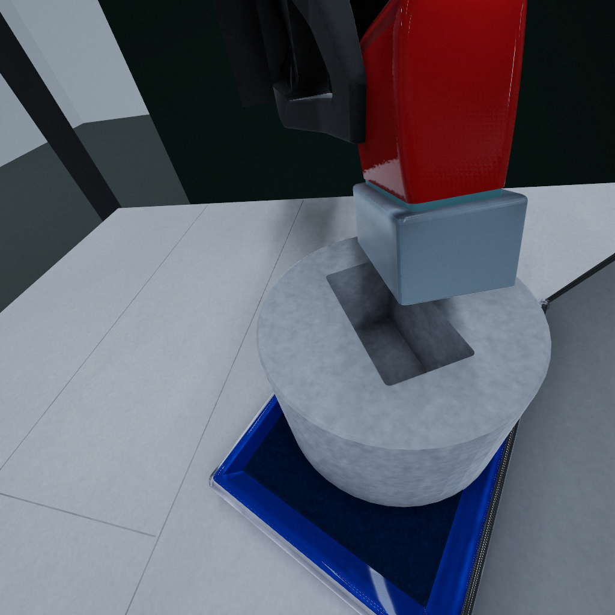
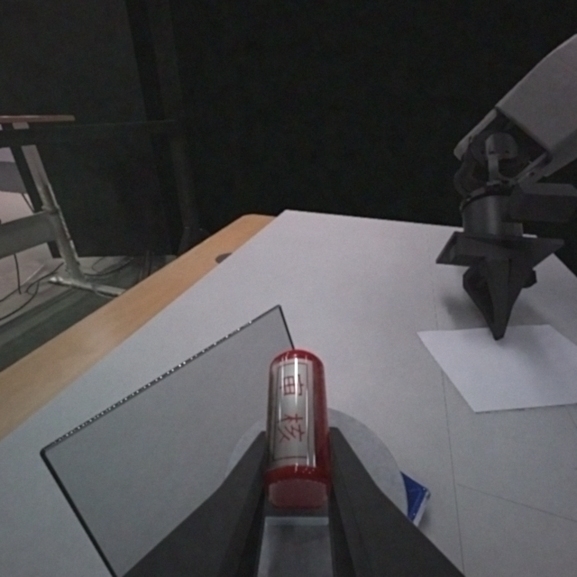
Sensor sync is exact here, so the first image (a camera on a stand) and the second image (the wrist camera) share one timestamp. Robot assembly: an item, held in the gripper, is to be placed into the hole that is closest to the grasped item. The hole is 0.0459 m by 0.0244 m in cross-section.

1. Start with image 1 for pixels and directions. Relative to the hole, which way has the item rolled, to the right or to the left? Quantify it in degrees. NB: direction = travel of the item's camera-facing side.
Left, 11 deg
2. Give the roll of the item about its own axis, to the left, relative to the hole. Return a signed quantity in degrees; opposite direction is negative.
11
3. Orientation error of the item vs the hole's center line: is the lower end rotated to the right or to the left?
Right
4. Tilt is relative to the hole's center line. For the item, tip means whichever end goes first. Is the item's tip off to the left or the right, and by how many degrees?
The right, 5°
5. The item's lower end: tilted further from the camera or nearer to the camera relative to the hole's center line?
Nearer
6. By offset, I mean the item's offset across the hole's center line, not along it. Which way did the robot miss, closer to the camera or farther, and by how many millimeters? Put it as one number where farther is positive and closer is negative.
+3.8 mm
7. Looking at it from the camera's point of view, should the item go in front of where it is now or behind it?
front
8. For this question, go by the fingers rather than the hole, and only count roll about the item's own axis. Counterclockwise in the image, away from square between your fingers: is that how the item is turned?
Yes
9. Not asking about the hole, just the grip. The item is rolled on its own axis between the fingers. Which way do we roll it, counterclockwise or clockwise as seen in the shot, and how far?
Clockwise, 3°
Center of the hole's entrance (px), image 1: [388, 309]
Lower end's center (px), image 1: [418, 258]
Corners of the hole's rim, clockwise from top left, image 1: [324, 276], [390, 254], [476, 354], [386, 387]
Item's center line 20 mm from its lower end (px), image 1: [418, 178]
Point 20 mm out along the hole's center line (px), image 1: [390, 254]
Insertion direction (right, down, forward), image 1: [0.16, 0.69, 0.71]
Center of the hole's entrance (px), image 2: [313, 477]
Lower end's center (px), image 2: [296, 458]
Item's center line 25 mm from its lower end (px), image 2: [296, 437]
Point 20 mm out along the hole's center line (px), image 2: [315, 450]
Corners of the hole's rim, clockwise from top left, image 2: [278, 436], [325, 429], [357, 530], [296, 543]
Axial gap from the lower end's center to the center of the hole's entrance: 15.9 mm
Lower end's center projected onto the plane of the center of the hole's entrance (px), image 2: [295, 480]
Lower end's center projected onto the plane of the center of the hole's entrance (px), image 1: [413, 301]
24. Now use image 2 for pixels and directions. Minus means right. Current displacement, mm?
7.7 mm
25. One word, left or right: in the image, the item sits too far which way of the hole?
left
